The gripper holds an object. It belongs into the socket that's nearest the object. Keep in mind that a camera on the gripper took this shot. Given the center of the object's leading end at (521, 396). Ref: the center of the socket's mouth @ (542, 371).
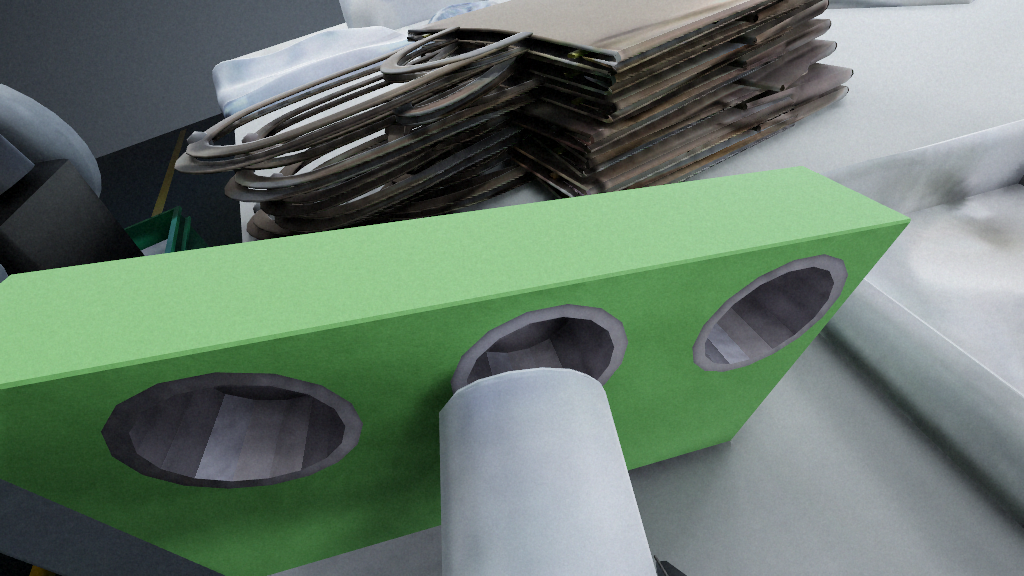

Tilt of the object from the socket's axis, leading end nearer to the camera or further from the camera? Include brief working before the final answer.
If it were straight, the object would be seen about 60° from end-on
It's seen about 72° from end-on
Its tail end leans 72 - 60 = 12° further from the camera, so its leading end points nearer to the camera
=> nearer

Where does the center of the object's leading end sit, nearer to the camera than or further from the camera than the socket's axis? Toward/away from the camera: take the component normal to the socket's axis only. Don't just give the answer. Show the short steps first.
Leading end at (521, 396), socket at (542, 371)
Gap along the axis ≈ 6.3 mm
Pushed straight in, it lands at (514, 373)
Its miss has a component of 8.2 px nearer to the camera
Scale that way ≈ 2.38 px/mm
Offset = 8.2 / 2.38 = 3.4 mm
=> nearer

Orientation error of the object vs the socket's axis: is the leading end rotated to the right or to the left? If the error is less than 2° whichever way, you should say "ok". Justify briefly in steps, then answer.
Leading end at (521, 396)
20 mm back along its center line: (536, 499)
If it were straight, that would be at (551, 490)
The difference has a component of 18.1 px to the left
At about 5.39 px/mm, that's 18.1 / 5.39 = 3.4 mm
Its tail end leans asin(3.4 / 20) = 10° that way, so its leading end points to the right
=> right

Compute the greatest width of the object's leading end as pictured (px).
157

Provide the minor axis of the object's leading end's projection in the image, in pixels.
50

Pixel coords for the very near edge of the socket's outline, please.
(528, 324)

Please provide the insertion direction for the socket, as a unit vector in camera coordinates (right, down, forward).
[-0.25, -0.64, 0.72]

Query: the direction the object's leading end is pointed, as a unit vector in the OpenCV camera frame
[-0.13, -0.82, 0.56]
